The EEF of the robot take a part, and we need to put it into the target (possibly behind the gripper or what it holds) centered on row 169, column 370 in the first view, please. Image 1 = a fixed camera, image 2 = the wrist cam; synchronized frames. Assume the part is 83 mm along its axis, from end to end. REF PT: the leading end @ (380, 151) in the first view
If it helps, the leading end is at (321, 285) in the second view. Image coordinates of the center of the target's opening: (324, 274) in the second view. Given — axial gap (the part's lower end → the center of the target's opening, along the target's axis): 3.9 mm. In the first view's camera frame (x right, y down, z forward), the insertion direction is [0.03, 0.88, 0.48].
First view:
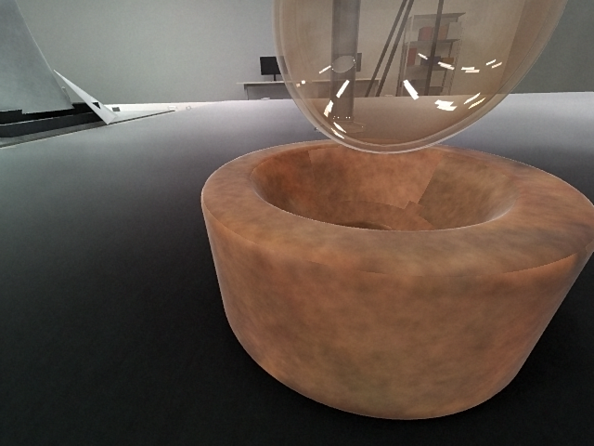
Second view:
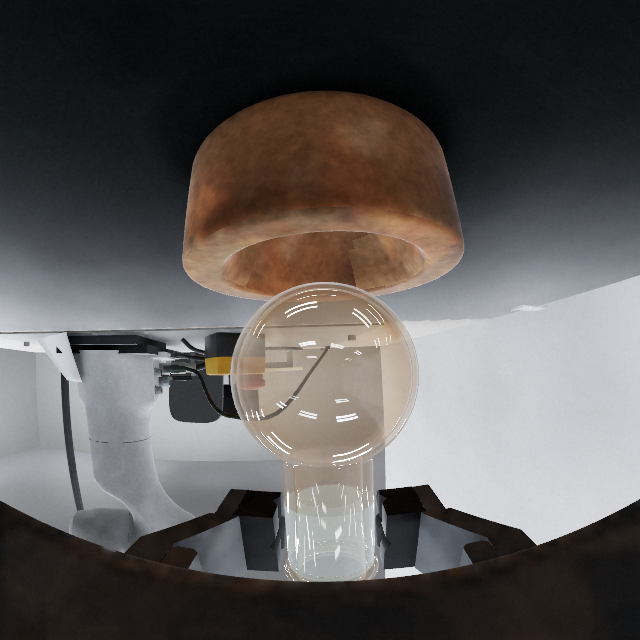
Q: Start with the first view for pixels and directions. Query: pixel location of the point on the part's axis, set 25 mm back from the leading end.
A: (398, 18)
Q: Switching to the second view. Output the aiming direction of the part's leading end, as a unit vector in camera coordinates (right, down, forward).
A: [-0.03, -0.99, 0.17]
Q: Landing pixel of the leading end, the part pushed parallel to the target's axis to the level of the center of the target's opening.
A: (320, 272)
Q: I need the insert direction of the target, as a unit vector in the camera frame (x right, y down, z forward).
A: [-0.05, -0.99, 0.15]
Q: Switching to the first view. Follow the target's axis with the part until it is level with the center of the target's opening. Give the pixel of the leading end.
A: (378, 167)
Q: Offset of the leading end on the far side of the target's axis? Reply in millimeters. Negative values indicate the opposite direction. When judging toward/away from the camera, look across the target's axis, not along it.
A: +2
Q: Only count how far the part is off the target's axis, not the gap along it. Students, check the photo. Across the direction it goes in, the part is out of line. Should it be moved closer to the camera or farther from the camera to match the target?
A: Closer
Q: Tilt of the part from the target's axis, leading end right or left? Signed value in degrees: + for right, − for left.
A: -1
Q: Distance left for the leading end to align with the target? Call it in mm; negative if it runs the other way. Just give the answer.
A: +2
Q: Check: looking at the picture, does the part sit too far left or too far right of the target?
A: Too far right
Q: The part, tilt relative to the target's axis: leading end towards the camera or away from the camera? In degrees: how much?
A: towards, 1 degree
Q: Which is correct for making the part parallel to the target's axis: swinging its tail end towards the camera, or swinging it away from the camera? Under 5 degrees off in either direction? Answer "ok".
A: ok
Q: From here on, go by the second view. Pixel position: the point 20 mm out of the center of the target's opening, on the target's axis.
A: (328, 345)
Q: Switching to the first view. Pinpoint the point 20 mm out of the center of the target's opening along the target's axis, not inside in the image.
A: (380, 72)
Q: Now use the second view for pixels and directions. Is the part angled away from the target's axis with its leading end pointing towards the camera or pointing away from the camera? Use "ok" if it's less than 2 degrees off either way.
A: ok
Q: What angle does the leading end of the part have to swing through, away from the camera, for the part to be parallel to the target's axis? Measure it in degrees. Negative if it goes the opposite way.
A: -1
